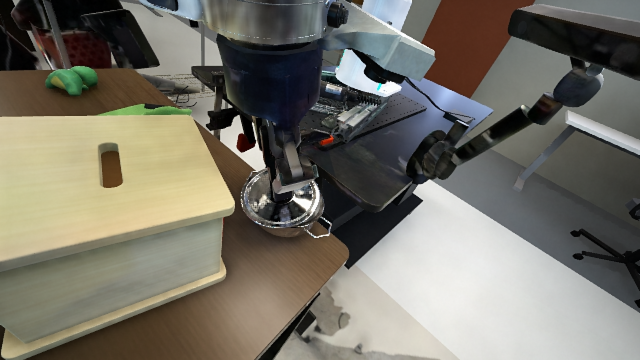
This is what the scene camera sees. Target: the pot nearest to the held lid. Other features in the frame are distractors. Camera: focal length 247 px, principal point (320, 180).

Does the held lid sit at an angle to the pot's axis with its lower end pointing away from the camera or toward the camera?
Away
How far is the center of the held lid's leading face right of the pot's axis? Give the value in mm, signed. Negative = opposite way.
-10
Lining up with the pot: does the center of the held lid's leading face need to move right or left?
Right
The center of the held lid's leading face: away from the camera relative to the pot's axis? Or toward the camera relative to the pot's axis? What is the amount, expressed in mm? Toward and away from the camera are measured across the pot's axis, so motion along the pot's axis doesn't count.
Toward, 14 mm
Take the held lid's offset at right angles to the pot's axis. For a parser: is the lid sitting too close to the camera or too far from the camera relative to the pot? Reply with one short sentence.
It is too close to the camera.
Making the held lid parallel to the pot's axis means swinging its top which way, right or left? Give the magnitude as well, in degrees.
Right, 10°
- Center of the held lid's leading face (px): (281, 194)
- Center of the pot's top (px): (288, 197)
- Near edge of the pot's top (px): (281, 225)
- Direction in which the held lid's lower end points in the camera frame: [-0.08, 0.66, 0.75]
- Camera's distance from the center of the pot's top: 33.3 cm
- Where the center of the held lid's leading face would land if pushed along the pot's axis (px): (279, 203)
